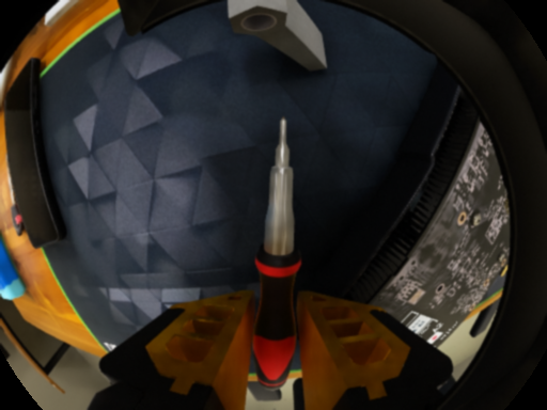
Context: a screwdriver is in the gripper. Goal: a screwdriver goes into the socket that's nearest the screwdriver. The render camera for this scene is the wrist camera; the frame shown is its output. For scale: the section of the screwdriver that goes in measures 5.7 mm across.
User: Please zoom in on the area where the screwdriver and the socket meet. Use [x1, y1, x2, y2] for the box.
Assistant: [160, 0, 410, 250]
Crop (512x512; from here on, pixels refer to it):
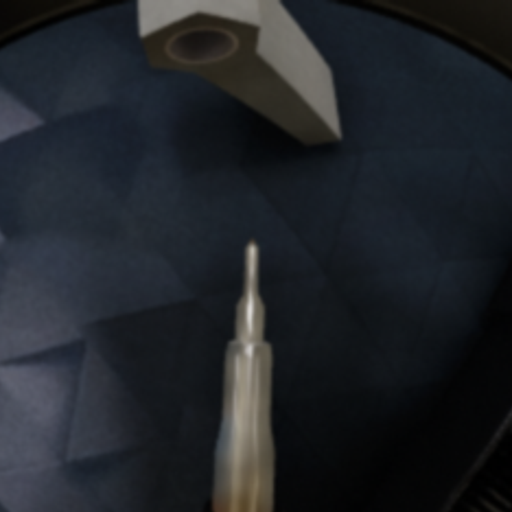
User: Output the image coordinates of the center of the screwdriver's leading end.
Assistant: [252, 238]
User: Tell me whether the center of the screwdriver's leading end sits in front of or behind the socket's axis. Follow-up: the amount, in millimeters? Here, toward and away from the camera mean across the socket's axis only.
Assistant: 11.3 mm behind
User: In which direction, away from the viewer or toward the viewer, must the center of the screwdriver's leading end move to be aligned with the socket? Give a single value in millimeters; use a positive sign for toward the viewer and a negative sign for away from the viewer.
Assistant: 11.3
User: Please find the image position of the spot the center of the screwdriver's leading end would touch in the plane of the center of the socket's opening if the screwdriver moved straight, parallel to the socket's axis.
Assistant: [236, 80]
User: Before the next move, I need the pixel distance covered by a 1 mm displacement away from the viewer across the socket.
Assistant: 3.8
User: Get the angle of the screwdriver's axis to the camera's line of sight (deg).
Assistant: 82
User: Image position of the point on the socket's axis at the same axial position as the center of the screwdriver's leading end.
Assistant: [219, 230]
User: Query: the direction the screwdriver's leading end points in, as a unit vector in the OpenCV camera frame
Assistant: [0.03, -0.96, -0.27]
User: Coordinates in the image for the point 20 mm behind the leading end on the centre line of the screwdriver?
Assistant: [247, 375]
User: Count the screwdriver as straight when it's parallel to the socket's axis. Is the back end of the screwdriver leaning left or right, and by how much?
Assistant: Left, 7°
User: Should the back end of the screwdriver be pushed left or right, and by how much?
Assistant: Right, 7°
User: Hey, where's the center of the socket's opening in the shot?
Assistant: [201, 46]
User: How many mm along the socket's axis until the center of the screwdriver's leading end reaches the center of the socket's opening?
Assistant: 25.9 mm
